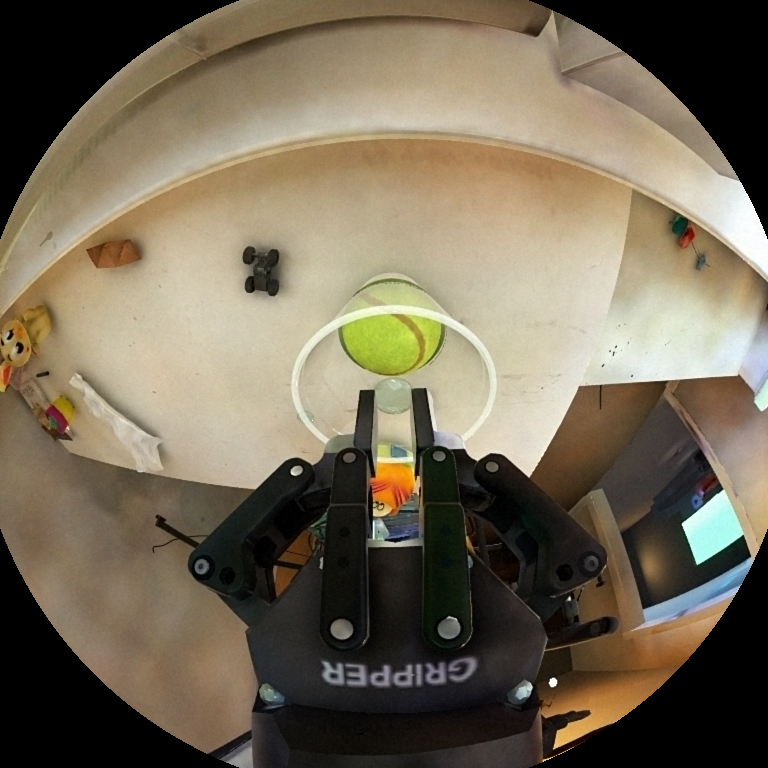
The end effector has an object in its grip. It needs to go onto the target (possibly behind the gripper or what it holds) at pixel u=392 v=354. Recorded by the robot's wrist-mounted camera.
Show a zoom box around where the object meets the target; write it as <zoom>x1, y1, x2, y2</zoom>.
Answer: <zoom>330, 310, 450, 430</zoom>
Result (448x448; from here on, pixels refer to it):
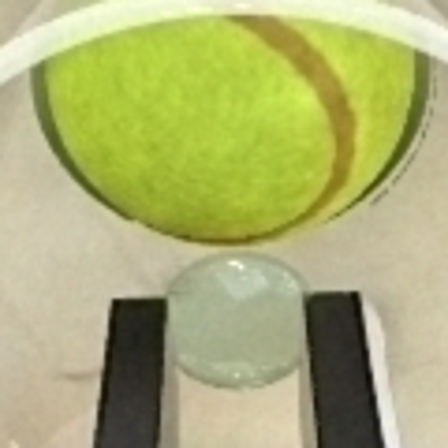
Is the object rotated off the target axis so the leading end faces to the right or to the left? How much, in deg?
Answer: Right, 0.5°
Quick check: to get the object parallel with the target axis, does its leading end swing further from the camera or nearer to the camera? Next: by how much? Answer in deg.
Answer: Nearer, 5.7°
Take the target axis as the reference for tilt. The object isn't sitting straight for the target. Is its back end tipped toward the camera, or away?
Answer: Toward
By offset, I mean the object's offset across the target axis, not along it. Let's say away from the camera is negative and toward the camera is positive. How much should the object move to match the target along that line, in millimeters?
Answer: +2 mm
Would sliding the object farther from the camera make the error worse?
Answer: Yes
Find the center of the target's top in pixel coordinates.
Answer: [234, 166]
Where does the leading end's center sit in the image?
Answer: [238, 308]
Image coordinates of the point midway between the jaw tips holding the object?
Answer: [239, 352]
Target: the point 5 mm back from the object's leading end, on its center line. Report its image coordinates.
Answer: [238, 331]
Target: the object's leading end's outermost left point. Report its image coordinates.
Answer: [161, 311]
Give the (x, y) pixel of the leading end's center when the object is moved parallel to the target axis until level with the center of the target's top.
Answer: [233, 174]
